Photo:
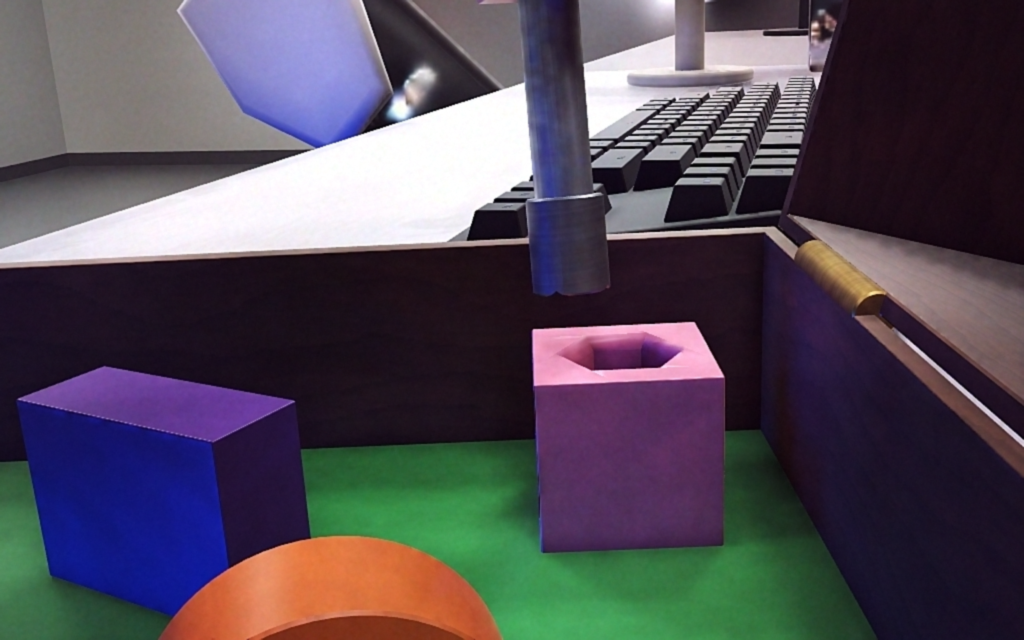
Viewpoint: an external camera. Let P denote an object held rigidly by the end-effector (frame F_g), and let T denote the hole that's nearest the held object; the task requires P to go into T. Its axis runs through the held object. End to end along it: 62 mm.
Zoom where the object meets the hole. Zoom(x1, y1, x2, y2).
zoom(310, 20, 780, 490)
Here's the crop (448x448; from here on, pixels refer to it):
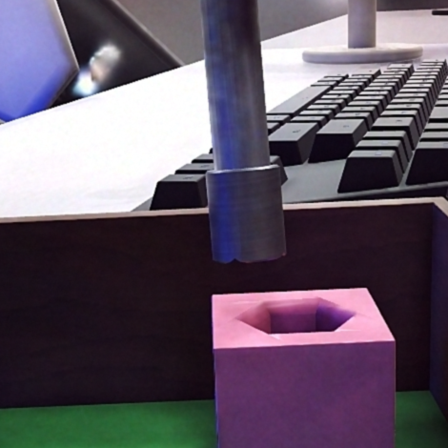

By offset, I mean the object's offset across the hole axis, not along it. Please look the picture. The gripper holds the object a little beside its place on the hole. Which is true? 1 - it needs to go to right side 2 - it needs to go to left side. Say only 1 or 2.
1

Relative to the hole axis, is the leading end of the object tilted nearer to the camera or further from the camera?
Nearer

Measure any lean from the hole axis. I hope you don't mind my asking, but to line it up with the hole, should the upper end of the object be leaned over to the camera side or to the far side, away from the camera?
Camera side

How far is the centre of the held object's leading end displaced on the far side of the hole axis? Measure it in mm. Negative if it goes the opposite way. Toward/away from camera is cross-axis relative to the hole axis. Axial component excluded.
+2.7

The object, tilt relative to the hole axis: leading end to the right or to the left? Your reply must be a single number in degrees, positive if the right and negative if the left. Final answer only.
+3
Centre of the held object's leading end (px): (249, 258)
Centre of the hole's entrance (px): (295, 315)
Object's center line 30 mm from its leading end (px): (233, 61)
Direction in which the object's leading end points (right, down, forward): [0.09, 0.99, 0.14]
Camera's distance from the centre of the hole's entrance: 15.8 cm
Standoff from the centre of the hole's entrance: 8.6 mm
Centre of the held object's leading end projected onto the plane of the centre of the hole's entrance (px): (251, 311)
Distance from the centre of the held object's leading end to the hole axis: 7.4 mm
